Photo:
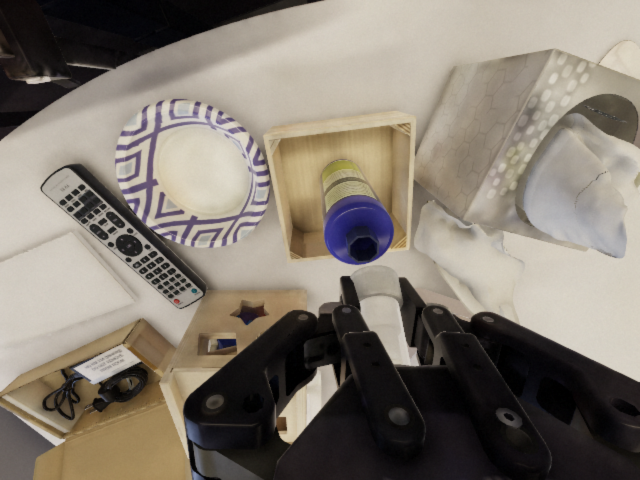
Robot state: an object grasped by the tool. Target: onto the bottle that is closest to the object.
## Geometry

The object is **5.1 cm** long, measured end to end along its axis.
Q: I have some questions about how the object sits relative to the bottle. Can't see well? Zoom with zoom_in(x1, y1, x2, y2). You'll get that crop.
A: zoom_in(300, 200, 450, 350)
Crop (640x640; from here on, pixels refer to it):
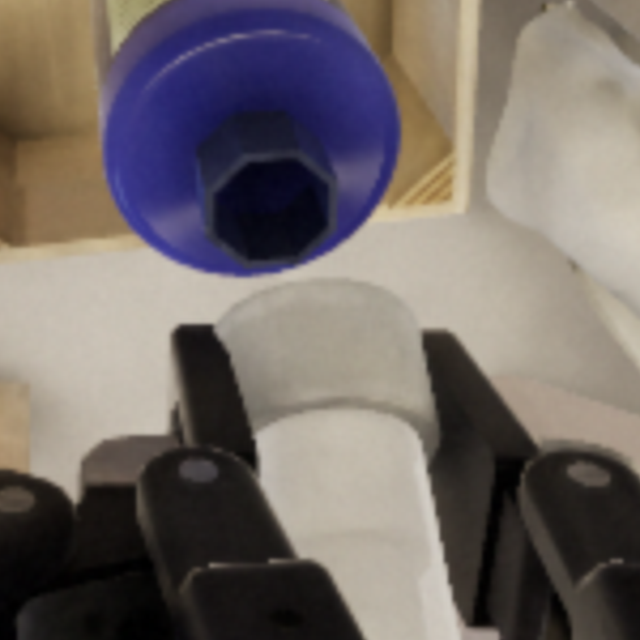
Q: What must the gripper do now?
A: Swing the object's rear end 8.2° right and 17.9° to the near side, pivoting on its leading end. Shift the object 2.1 mm to the near side. Then slide it straight on.
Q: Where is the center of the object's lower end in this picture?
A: (312, 340)
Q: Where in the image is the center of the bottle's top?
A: (272, 210)
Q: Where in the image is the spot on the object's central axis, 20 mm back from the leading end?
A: (332, 476)
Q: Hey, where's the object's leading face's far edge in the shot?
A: (334, 393)
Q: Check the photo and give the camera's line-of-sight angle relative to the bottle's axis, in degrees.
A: 31.5
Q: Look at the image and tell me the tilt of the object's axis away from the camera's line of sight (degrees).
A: 56.0
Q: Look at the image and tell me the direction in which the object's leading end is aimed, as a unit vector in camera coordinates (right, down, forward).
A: [0.00, -0.74, 0.68]
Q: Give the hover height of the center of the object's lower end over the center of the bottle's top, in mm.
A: 31.1
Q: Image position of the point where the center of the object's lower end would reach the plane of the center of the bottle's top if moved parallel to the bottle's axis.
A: (273, 222)
